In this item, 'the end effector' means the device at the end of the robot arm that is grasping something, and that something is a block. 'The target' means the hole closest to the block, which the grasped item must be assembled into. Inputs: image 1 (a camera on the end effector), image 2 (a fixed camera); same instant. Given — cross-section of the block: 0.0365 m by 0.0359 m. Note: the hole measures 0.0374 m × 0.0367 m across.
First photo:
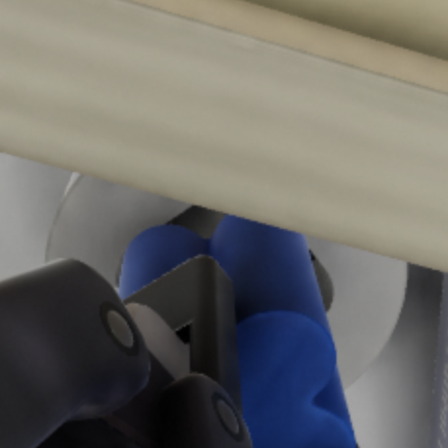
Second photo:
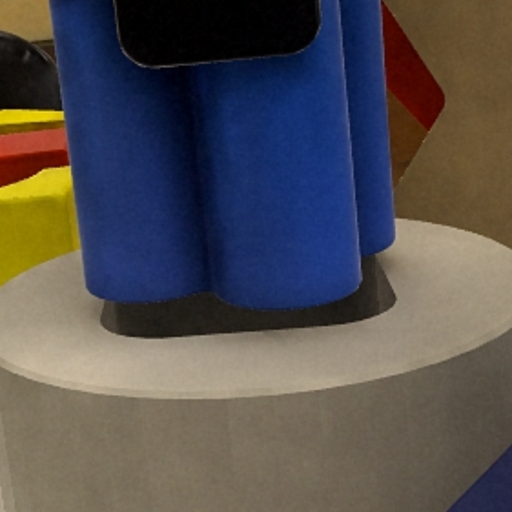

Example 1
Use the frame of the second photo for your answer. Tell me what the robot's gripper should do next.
Turn the block 22 degrees counterclockwise, as seen from its rear end. Then guide it straight in.
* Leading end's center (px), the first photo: (225, 292)
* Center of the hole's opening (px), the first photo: (224, 286)
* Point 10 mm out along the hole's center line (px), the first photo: (225, 311)
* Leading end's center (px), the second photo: (242, 262)
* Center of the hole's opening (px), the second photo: (242, 286)
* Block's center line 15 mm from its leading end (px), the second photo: (231, 153)
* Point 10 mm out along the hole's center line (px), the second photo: (235, 214)
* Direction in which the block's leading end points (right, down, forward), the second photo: [0.14, 0.96, 0.24]
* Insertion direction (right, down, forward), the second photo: [0.14, 0.96, 0.23]
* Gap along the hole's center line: 3.3 mm
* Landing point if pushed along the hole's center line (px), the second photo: (244, 285)
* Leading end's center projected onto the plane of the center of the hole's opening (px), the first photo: (225, 285)
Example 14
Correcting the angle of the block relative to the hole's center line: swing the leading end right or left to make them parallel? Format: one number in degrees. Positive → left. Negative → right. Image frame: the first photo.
-1
